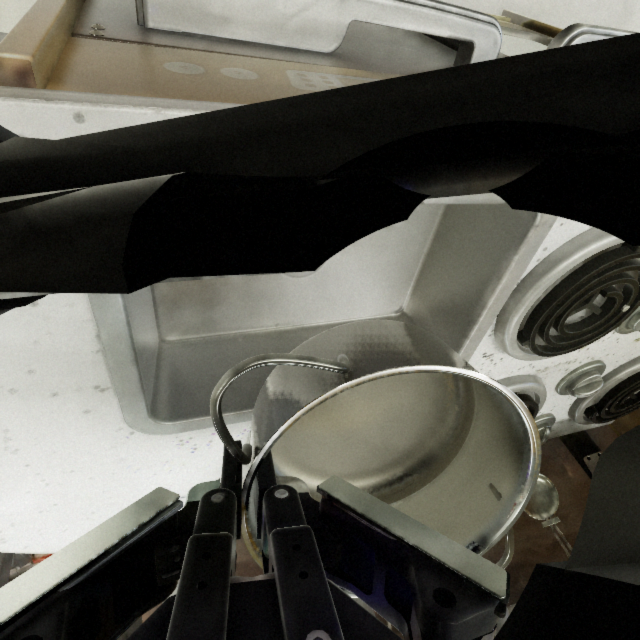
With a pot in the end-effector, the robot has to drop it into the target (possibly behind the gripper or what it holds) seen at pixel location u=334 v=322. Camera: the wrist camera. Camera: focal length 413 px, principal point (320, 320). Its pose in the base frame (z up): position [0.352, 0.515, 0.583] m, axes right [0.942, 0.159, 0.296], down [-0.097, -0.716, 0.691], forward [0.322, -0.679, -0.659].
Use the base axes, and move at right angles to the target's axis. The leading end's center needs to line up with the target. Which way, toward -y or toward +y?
+y

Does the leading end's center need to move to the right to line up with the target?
Yes

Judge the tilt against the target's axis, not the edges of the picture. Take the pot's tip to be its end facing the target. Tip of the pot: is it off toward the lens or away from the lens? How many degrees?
Away from the lens, 23°

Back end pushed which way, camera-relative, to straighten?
Away from the camera.

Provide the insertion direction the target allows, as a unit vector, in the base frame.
[0.00, 0.00, -1.00]

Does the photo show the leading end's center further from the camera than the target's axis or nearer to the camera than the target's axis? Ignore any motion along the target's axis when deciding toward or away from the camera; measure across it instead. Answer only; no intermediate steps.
Further

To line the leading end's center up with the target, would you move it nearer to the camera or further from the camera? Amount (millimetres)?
15.1 mm nearer
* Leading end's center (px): (359, 410)
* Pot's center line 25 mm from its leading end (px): (372, 441)
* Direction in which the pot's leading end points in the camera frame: [-0.17, -0.41, 0.90]
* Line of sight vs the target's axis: 50°
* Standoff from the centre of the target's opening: 52.6 mm
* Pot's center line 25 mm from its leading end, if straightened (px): (376, 451)
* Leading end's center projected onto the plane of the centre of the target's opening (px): (329, 341)
